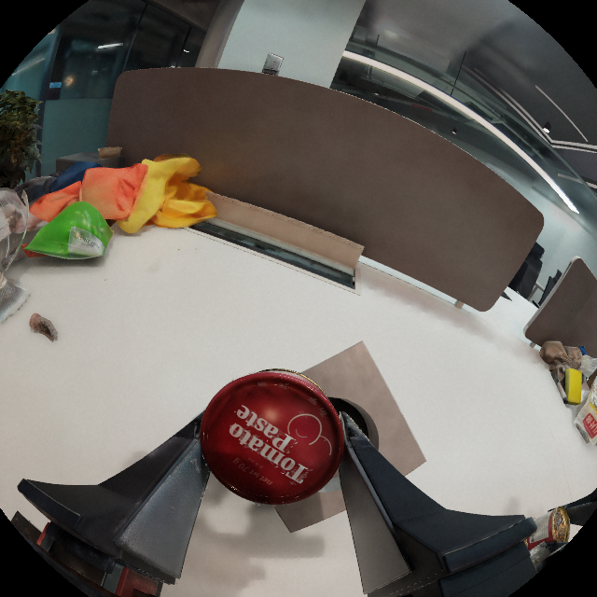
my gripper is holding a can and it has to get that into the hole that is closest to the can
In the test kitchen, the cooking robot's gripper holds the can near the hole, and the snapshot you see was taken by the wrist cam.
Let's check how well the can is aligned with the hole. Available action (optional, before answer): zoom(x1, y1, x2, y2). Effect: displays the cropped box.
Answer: zoom(170, 270, 460, 560)
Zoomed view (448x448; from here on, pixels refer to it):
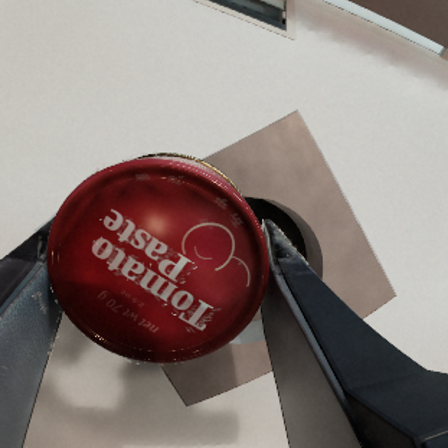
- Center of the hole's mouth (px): [248, 272]
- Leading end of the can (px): [167, 235]
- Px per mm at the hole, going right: 2.8
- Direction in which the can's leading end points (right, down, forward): [0.00, 0.27, 0.96]
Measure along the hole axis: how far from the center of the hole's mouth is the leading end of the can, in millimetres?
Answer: Hard to tell from nearly end-on: roughly 11 to 26 mm. A side view would settle it.
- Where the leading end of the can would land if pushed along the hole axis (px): [170, 231]
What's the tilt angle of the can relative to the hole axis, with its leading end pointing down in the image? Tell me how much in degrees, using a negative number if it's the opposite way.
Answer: -6
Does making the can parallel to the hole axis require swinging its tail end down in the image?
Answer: No
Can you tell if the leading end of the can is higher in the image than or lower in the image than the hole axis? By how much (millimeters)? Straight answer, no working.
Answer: 15.7 mm higher
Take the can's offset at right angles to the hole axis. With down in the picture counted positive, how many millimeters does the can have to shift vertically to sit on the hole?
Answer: 15.7 mm
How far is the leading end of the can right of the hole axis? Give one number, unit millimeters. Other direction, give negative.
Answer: -27.2
